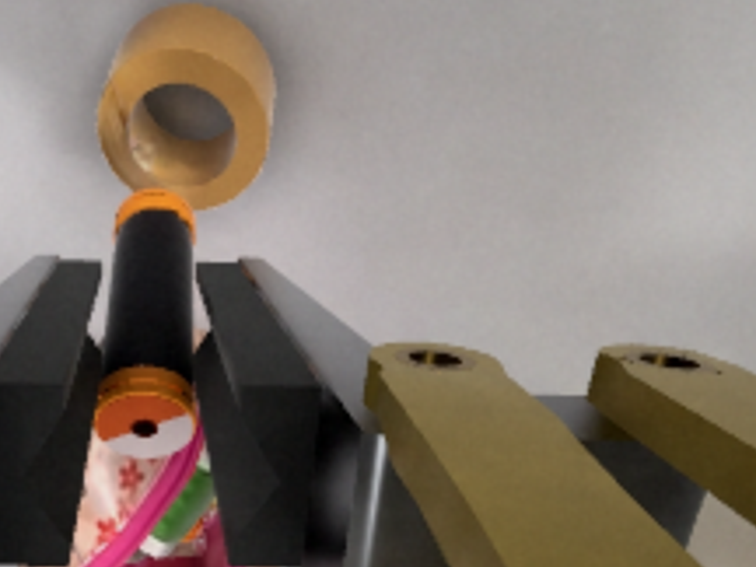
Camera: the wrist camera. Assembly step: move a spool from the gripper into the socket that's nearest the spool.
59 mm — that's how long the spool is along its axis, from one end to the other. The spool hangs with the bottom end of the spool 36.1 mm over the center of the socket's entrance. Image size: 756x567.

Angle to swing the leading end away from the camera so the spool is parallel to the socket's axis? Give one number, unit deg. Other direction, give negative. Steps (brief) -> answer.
Leading end at (155, 222)
50 mm back along its center line: (146, 391)
If it were straight, that would be at (110, 403)
The difference has a component of 17.5 px toward the camera
At about 3.3 px/mm, that's 17.5 / 3.3 = 5.3 mm
Its tail end leans asin(5.3 / 50) = 6° that way, so its leading end points away from the camera
Final answer: -6
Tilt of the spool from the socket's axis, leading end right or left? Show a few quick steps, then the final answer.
Leading end at (155, 222)
50 mm back along its center line: (146, 391)
If it were straight, that would be at (110, 403)
The difference has a component of 31.4 px right
At about 5.6 px/mm, that's 31.4 / 5.6 = 5.6 mm
Its tail end leans asin(5.6 / 50) = 6° that way, so its leading end points left
Final answer: Left
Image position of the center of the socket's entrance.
(181, 137)
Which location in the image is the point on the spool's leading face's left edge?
(115, 215)
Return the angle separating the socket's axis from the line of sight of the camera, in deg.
34
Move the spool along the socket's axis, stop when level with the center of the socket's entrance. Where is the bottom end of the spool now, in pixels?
(178, 126)
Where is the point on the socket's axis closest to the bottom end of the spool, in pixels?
(159, 233)
